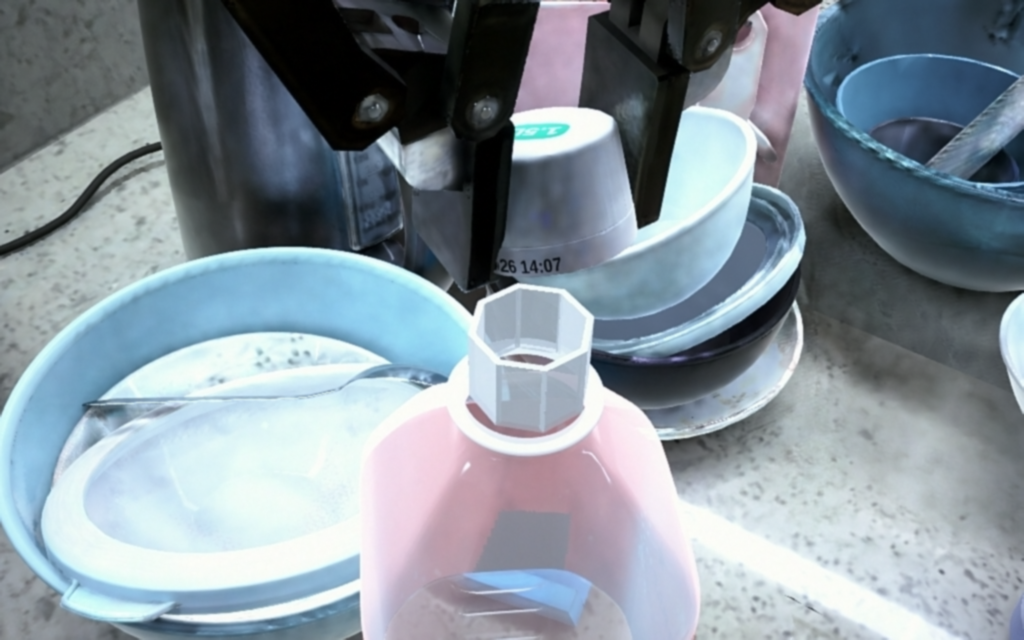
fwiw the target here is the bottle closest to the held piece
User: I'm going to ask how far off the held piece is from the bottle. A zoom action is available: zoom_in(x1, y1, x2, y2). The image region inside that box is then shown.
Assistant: zoom_in(380, 80, 790, 490)
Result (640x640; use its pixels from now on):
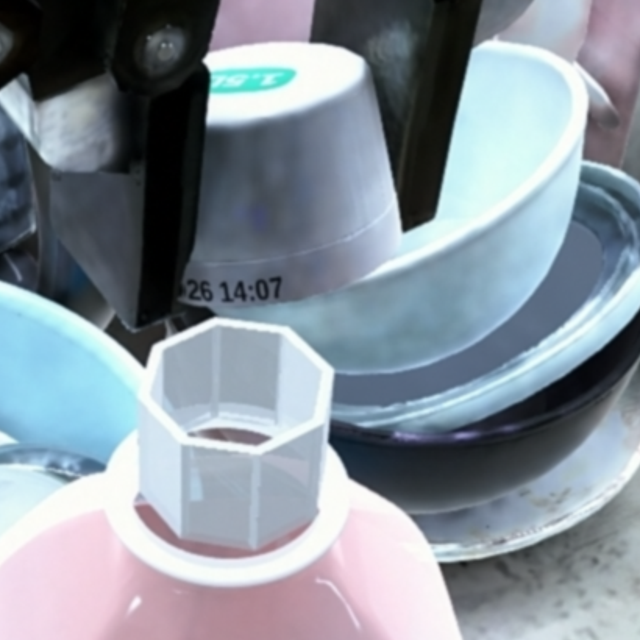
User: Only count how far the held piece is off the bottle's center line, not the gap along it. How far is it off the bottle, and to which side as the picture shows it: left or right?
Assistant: 4 mm to the right
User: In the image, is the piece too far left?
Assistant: No
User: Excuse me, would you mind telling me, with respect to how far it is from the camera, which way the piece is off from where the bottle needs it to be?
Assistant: Too far from the camera
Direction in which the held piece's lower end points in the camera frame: [0.16, 0.89, 0.44]
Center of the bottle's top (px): [236, 382]
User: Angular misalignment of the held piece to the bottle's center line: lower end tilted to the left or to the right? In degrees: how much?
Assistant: 11.2° right
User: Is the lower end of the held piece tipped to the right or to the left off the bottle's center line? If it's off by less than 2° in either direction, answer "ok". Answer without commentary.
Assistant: Right
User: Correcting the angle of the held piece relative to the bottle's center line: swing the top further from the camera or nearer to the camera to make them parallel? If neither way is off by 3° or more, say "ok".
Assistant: Nearer
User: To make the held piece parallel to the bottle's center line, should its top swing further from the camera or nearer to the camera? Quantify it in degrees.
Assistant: 17.1° nearer
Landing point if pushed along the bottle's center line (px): [264, 371]
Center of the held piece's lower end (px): [271, 253]
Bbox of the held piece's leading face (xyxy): [143, 204, 401, 310]
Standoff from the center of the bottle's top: 20 mm
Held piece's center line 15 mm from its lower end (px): [252, 136]
